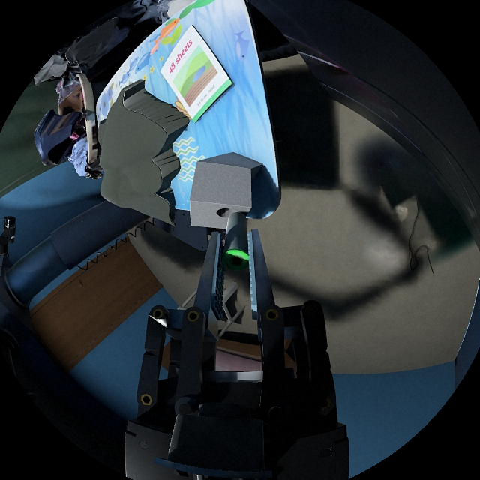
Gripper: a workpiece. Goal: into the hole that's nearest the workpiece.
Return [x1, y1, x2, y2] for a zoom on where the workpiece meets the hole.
[190, 190, 290, 290]
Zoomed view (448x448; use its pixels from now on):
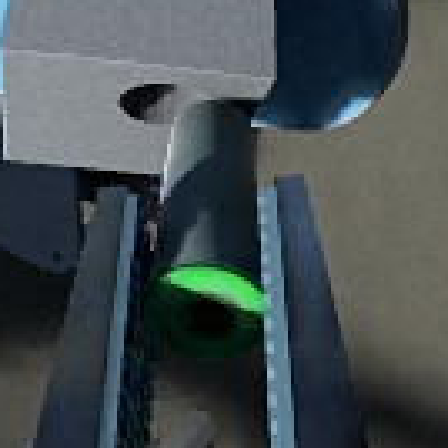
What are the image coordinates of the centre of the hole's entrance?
(166, 105)
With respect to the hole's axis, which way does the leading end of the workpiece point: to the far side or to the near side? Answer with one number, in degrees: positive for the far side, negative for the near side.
39
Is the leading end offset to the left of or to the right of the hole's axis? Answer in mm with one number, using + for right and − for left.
11.0
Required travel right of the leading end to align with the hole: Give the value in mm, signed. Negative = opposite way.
-11.0
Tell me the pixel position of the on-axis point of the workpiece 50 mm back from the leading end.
(206, 253)
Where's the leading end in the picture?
(212, 132)
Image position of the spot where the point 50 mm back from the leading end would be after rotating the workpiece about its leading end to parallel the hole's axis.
(208, 346)
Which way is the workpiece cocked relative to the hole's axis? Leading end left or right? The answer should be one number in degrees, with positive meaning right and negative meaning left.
2
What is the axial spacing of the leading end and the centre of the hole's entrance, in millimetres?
6.6 mm
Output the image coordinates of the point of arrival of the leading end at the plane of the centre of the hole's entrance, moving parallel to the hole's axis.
(213, 107)
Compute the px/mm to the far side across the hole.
2.0
